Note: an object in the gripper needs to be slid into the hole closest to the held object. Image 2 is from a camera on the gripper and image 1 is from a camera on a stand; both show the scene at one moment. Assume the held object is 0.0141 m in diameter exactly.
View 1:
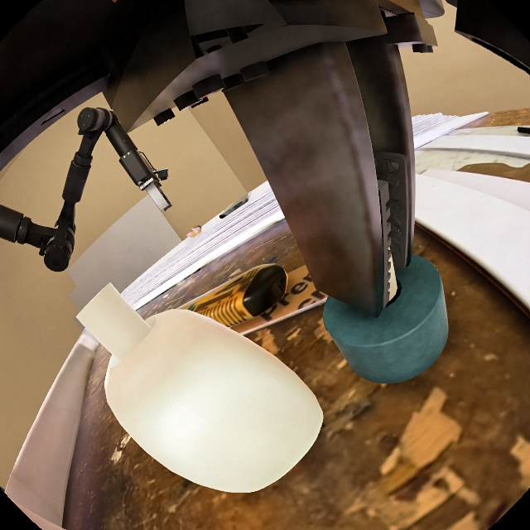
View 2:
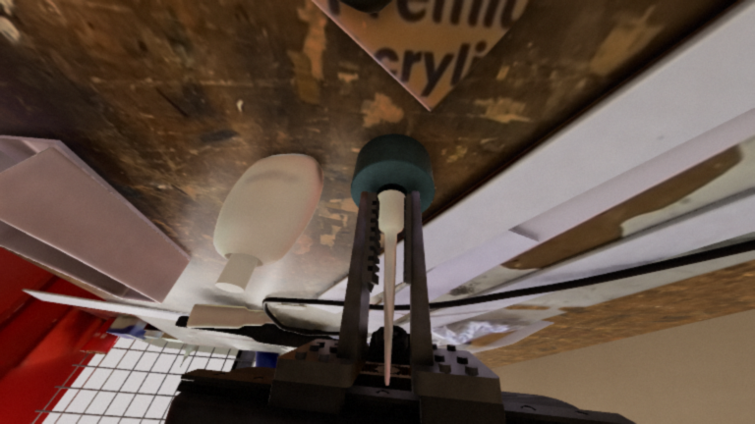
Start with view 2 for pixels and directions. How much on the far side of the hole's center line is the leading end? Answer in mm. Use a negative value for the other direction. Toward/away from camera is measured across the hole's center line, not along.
0
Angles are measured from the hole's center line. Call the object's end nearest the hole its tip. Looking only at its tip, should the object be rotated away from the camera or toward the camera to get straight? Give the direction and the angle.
Away from the camera, 14°
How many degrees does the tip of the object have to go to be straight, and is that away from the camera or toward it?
14°, away from the camera
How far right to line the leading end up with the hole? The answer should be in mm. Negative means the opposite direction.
0
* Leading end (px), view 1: (376, 288)
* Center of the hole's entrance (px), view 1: (379, 292)
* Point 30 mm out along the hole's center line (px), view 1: (344, 216)
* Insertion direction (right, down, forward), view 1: [0.54, 0.77, 0.34]
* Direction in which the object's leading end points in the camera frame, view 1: [0.42, 0.73, 0.53]
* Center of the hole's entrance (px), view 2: (392, 195)
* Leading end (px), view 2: (391, 197)
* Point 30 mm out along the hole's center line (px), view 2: (390, 243)
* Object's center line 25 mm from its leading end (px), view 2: (390, 243)
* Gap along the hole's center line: 2 mm
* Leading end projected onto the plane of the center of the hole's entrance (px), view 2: (391, 195)
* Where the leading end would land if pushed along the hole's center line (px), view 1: (378, 292)
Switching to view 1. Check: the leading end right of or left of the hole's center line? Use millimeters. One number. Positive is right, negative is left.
0
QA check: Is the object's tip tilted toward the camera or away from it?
The tip is tilted 10° away from the camera.
